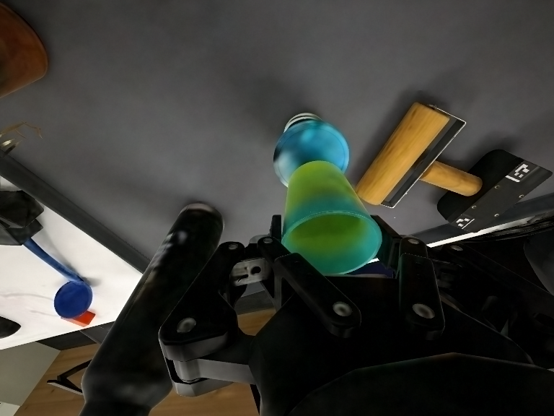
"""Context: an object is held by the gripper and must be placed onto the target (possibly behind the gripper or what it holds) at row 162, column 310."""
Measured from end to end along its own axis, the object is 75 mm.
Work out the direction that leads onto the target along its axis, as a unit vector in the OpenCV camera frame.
[0.02, -0.61, 0.79]
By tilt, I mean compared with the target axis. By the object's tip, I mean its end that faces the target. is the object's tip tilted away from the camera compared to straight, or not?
no
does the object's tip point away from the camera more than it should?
no
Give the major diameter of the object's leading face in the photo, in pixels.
56
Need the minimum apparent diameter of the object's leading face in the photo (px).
45
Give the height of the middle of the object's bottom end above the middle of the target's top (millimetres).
18.1
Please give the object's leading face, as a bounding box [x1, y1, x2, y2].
[288, 160, 343, 205]
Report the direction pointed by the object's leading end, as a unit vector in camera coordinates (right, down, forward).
[0.02, -0.64, 0.77]
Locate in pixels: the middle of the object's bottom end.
[315, 184]
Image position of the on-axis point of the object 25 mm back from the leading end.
[319, 201]
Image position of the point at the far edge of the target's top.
[317, 192]
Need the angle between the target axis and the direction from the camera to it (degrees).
27
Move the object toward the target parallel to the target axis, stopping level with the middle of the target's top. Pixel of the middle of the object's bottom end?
[313, 175]
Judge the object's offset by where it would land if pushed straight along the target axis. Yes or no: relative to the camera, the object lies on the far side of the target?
Yes
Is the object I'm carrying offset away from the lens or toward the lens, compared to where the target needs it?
It's offset away from the lens.
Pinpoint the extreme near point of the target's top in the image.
[302, 125]
